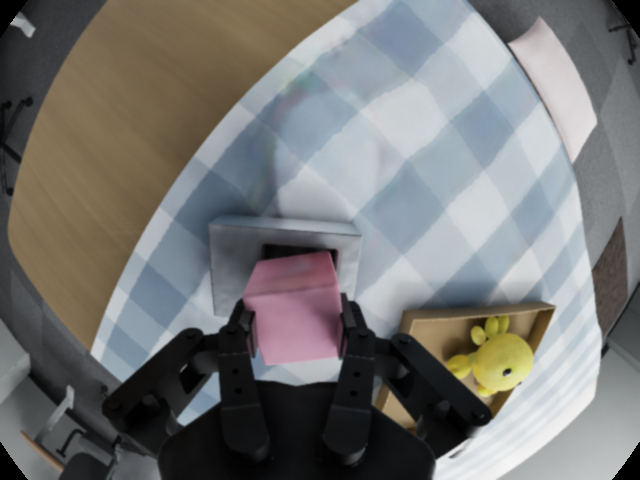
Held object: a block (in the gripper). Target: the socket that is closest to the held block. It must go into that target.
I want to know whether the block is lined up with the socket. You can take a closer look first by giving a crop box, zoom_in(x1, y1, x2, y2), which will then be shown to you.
zoom_in(210, 200, 380, 370)
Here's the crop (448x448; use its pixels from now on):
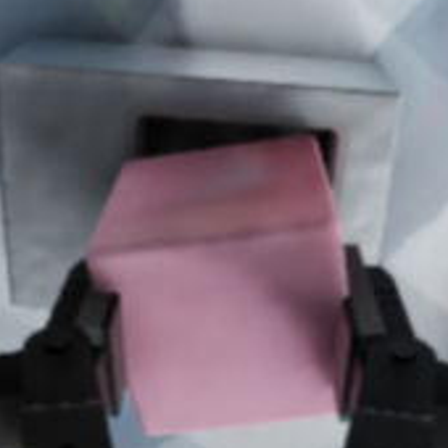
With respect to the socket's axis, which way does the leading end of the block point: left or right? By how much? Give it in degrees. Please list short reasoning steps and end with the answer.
Leading end at (233, 232)
30 mm back along its center line: (231, 293)
If it were straight, that would be at (228, 293)
The difference has a component of 3.1 px right
At about 4.51 px/mm, that's 3.1 / 4.51 = 0.7 mm
Its tail end leans asin(0.7 / 30) = 1° that way, so its leading end points left
Answer: left, 1°
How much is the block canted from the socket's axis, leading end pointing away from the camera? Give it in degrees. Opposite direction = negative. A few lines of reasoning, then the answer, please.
Leading end at (233, 232)
30 mm back along its center line: (231, 293)
If it were straight, that would be at (228, 293)
The difference has a component of 0.6 px toward the camera
At about 3.75 px/mm, that's 0.6 / 3.75 = 0.2 mm
Its tail end leans asin(0.2 / 30) = 0° that way
Answer: 0
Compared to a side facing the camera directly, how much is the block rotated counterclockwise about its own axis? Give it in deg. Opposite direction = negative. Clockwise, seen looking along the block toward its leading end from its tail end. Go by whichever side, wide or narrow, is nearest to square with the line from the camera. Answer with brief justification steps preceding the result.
Across its leading end, its midline runs from (143, 244) to (325, 218)
Square to the camera, that would run from (141, 227) to (326, 234)
So it's rolled about 12° counterclockwise
Answer: 12
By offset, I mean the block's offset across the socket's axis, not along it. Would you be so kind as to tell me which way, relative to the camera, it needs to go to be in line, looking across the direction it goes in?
Toward the camera
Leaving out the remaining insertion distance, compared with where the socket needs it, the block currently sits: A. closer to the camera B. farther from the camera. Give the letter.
B
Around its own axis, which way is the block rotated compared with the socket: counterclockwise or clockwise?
counterclockwise
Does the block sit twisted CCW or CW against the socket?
It sits twisted 13° CCW.
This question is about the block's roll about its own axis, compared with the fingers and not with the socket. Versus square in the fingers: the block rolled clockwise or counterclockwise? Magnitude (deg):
counterclockwise, 11°
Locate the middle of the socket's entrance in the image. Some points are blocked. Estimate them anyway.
(231, 214)
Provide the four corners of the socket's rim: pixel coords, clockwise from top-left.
(136, 114), (339, 129), (317, 302), (134, 288)
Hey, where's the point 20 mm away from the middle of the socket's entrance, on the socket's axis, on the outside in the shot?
(227, 251)
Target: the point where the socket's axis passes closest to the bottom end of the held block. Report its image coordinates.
(231, 215)
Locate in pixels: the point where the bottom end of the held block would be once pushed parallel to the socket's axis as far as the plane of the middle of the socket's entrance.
(233, 230)
